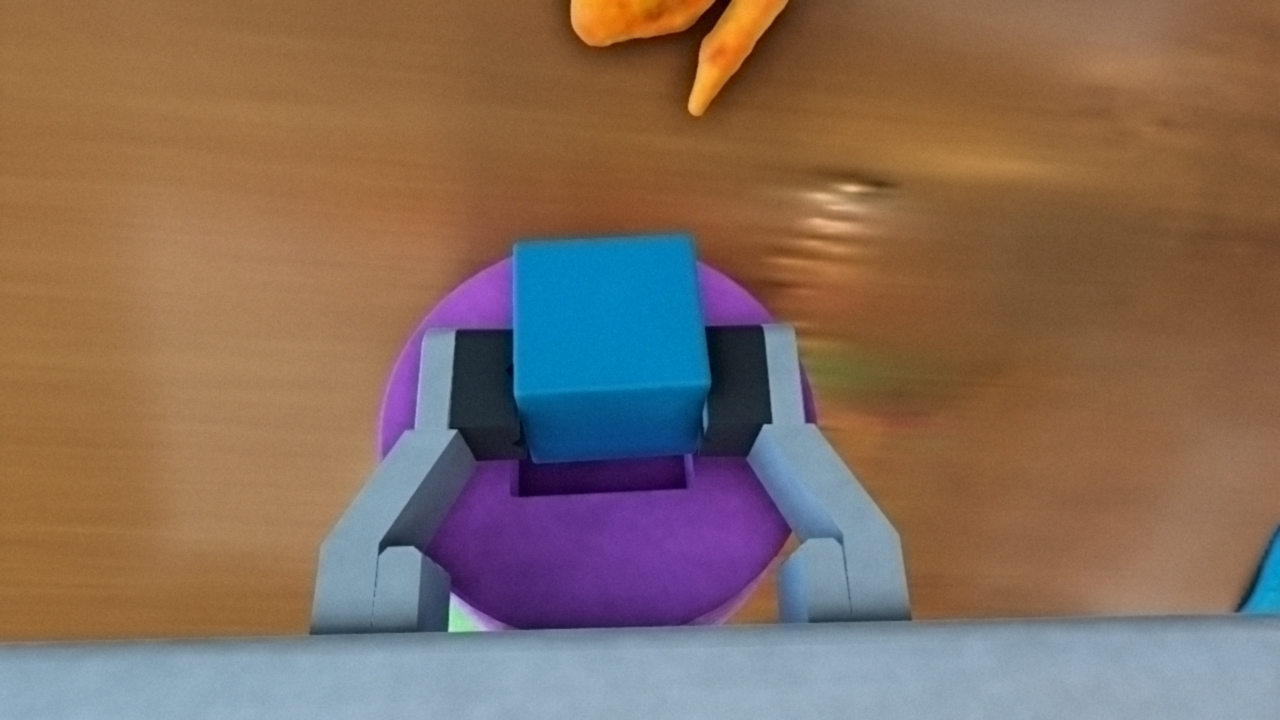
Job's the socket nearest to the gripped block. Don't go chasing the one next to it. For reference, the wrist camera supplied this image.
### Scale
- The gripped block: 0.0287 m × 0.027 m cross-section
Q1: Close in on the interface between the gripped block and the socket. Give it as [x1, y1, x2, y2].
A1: [470, 240, 820, 590]
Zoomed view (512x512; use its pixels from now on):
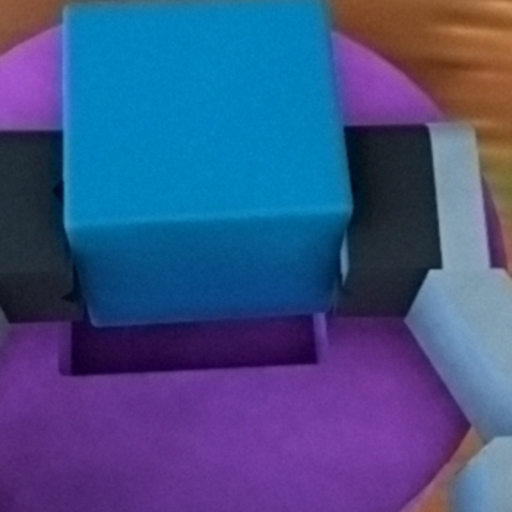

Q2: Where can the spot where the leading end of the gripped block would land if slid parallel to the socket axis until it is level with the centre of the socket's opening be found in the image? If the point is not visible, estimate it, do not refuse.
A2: (206, 232)

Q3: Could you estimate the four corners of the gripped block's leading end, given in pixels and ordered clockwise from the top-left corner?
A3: (88, 132), (309, 120), (331, 314), (91, 329)

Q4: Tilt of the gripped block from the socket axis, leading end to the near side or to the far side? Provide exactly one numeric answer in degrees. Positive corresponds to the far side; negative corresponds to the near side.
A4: 1

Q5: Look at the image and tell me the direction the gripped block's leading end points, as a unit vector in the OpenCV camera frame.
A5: [-0.02, 0.46, 0.89]

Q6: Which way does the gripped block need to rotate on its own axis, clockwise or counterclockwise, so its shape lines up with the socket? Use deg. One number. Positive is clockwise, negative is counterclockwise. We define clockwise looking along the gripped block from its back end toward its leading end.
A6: 1

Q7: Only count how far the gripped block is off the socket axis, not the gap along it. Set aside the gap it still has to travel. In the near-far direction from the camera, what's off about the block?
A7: It's too far from the camera.

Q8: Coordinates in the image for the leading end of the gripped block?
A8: (205, 220)

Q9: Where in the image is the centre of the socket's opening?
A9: (189, 253)

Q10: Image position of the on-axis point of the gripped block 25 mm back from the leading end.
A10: (202, 118)
